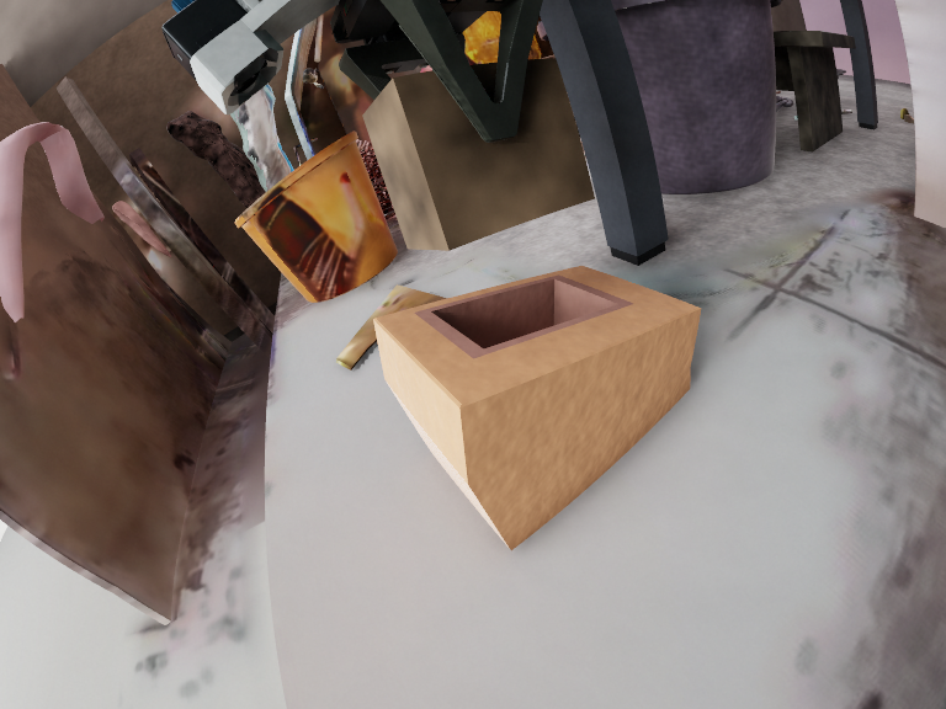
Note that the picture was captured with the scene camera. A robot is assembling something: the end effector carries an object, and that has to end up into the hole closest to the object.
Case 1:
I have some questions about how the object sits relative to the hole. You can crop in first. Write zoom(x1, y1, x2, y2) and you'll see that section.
zoom(370, 50, 700, 380)
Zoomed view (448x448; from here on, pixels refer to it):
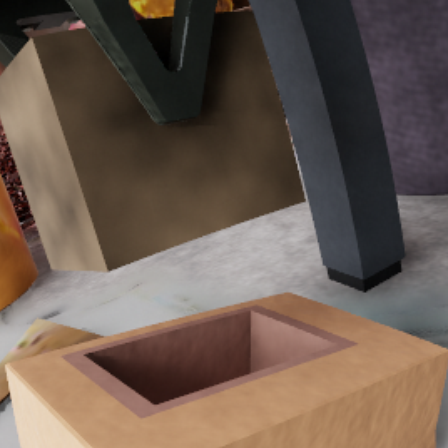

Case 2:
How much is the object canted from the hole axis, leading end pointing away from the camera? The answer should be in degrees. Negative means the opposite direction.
-2

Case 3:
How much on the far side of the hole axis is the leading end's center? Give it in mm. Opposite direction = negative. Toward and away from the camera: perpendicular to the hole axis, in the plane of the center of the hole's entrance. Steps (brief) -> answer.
Leading end at [177, 232], hole at [212, 348]
Gap along the axis ≈ 41.8 mm
Pushed straight in, it lands at [182, 343]
Its miss has a component of 6.1 px away from the camera
Scale that way ≈ 0.99 px/mm
Offset = 6.1 / 0.99 = 6.2 mm
Answer: 6.2

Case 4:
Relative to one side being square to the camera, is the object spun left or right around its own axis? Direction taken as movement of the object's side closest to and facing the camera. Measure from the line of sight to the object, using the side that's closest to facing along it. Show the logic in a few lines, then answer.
Across its leading end, its midline runs from [76, 270] to [261, 204]
Square to the camera, that would run from [69, 264] to [286, 205]
So it's rolled about 31° right
Answer: Right

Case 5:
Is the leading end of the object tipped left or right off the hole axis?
Right

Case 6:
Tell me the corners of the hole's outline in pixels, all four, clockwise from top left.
[83, 354], [251, 310], [337, 344], [154, 405]

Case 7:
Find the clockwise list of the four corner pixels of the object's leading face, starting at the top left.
[51, 269], [223, 208], [306, 201], [108, 272]

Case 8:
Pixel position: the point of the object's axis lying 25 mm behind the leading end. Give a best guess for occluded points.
[157, 165]

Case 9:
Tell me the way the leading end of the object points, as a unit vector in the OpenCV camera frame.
[0.28, 0.87, 0.41]

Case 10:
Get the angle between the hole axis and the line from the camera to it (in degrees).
68

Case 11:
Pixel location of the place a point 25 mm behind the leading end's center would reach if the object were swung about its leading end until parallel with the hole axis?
[173, 162]
